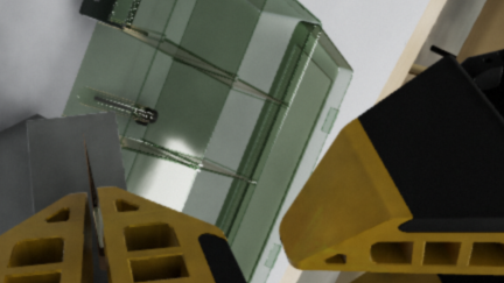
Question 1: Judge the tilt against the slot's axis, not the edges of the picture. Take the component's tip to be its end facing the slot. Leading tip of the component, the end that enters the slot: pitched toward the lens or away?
Away
